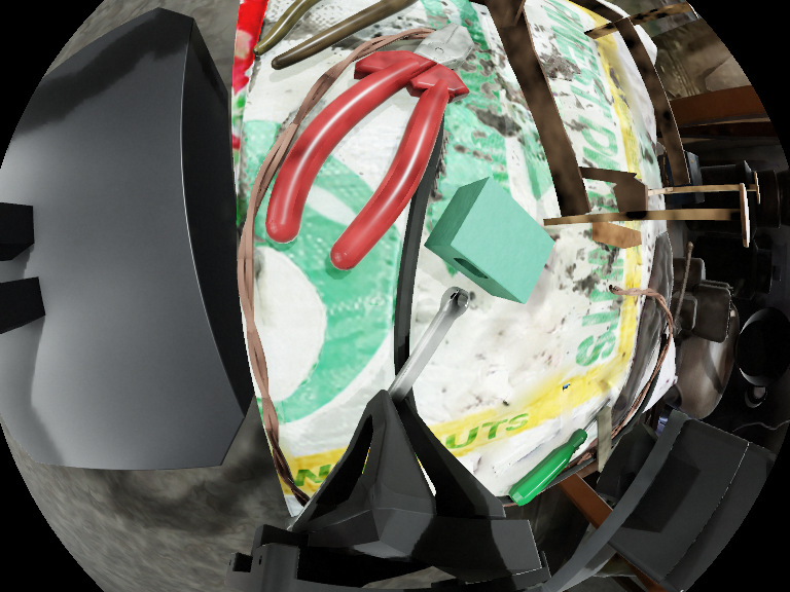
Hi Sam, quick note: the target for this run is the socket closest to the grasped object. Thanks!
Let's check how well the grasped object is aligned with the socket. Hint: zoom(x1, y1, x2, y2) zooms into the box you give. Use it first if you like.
zoom(360, 220, 530, 390)
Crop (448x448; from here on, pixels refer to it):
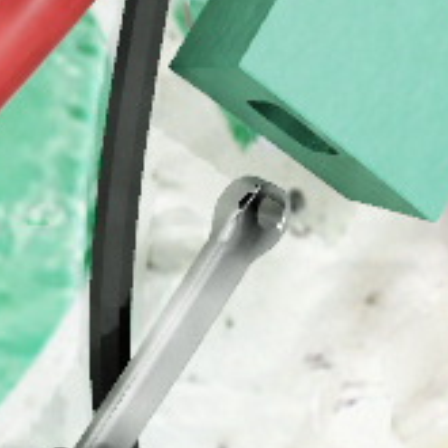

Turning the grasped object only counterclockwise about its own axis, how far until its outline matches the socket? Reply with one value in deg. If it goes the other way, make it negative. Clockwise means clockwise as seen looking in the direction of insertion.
12.6

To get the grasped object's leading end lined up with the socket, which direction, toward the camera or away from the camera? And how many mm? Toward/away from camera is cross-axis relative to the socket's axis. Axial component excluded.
Unclear from this view: somewhere between 4.0 mm away and 15.0 mm away. I'd look again from closer, or from another side.

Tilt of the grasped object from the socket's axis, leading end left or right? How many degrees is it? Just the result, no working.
Right, 1.1°
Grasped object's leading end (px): (272, 183)
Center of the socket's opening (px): (292, 127)
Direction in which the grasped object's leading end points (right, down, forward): [0.53, -0.85, -0.02]
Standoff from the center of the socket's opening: 12.9 mm
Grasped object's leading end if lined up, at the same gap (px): (260, 183)
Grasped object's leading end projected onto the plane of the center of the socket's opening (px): (305, 124)
